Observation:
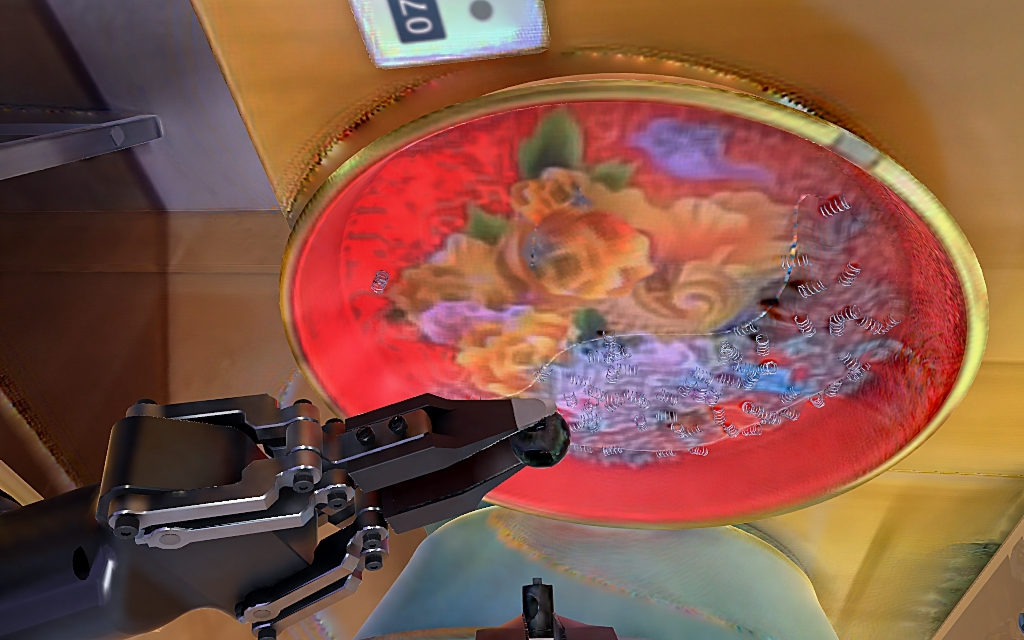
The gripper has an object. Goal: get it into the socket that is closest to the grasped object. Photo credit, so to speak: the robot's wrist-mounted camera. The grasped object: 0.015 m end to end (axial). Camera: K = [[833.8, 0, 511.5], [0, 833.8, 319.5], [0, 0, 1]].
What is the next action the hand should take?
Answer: Swing the object's back end 8.8° left and 14.4° towards the camera, pivoting on its leading end. Shift the object 3.6 mm left and 2.1 mm towards the camera. Then push it straight in.
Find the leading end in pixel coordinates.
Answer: (537, 578)
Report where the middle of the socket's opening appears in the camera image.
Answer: (537, 457)
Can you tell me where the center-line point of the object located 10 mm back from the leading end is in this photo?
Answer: (538, 617)
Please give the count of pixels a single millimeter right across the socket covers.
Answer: 3.4
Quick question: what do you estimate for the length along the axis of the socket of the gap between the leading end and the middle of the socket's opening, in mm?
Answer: 35.2
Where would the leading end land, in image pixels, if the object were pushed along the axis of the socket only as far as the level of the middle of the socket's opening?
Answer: (549, 463)
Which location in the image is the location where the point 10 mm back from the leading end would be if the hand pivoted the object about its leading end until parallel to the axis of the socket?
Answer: (532, 615)
